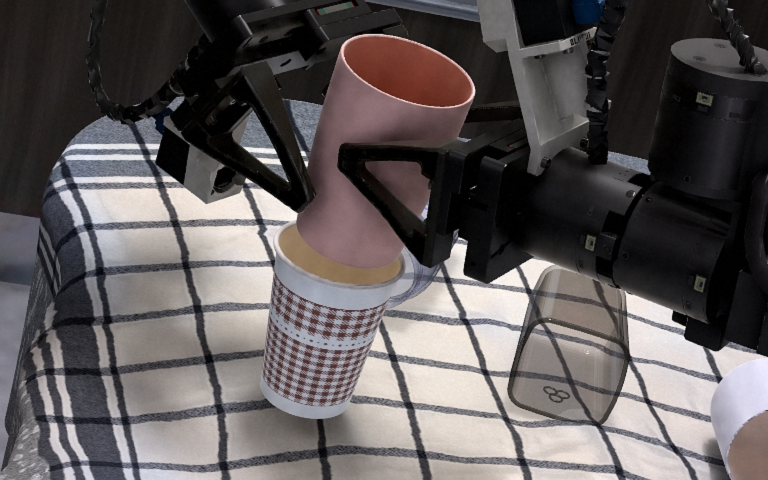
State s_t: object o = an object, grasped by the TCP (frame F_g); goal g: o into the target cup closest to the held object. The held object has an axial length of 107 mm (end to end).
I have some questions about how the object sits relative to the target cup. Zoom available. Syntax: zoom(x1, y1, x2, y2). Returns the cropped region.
zoom(200, 0, 560, 360)
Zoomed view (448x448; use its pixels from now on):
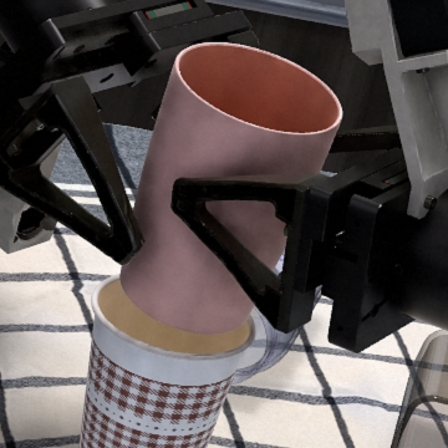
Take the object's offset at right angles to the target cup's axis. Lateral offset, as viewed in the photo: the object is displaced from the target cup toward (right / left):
Right
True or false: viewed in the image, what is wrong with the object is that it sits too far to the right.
True
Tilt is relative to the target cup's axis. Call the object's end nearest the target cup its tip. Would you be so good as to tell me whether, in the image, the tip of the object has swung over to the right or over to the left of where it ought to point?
It has swung 5° over to the left.
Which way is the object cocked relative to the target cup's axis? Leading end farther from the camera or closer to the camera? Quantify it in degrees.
farther, 3°
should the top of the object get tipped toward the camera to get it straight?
no
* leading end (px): (183, 296)
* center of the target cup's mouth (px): (174, 312)
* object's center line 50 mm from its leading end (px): (218, 201)
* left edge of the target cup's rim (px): (97, 292)
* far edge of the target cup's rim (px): (183, 277)
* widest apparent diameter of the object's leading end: 134 px
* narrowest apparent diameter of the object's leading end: 68 px
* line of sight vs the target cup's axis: 62°
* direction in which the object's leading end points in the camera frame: [-0.30, 0.81, 0.50]
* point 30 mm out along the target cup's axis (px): (189, 252)
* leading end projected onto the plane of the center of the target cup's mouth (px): (179, 311)
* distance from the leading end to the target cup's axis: 2.7 mm
